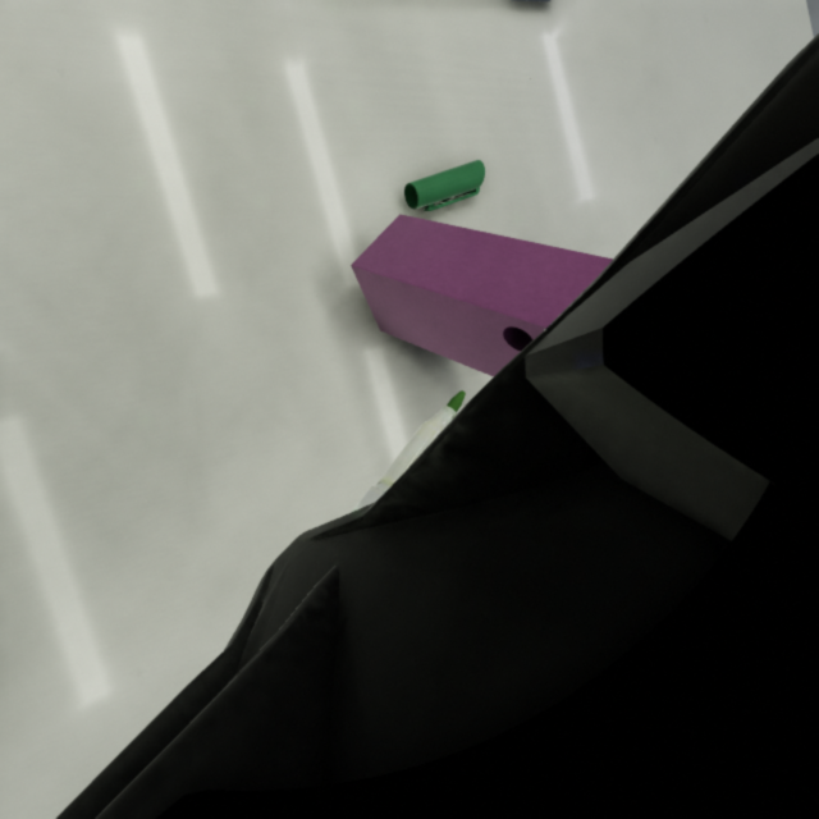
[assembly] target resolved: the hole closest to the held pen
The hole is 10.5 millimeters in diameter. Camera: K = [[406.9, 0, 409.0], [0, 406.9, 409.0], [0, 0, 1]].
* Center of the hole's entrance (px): (518, 339)
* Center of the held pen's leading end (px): (463, 391)
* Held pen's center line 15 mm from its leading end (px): (434, 433)
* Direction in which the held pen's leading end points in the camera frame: [0.56, -0.73, 0.38]
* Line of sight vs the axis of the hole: 56 degrees
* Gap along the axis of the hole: 27.2 mm
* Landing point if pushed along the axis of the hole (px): (513, 323)
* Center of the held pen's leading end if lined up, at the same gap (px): (471, 406)
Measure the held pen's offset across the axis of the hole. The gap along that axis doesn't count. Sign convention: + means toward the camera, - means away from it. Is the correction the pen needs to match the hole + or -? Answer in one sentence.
The correction is -.
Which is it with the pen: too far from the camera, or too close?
Too close to the camera, 5.3 mm.
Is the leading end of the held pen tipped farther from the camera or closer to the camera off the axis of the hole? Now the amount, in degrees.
4 degrees farther
